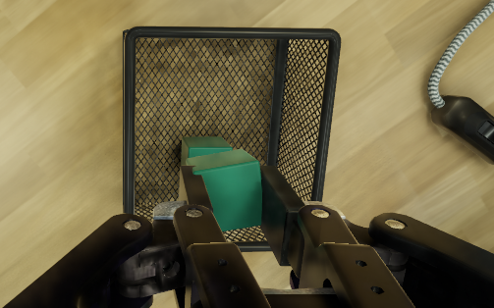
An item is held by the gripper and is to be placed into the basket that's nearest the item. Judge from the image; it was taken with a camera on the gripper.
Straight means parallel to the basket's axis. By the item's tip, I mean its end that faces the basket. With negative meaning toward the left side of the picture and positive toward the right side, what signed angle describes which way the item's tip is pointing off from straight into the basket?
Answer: +3°

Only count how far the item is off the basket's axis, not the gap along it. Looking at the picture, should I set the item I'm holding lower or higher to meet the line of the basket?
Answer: higher

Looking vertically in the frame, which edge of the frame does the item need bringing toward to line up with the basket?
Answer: The top edge

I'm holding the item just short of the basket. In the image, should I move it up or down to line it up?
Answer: up

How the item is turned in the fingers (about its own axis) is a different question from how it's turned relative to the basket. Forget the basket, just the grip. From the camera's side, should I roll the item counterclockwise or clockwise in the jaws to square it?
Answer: clockwise

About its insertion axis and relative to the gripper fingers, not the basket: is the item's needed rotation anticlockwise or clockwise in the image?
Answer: clockwise

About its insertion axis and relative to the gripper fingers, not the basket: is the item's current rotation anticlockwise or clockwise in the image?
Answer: anticlockwise

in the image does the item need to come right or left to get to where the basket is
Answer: right

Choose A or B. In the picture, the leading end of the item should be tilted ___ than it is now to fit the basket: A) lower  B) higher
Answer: B

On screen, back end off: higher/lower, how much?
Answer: Higher, 5°
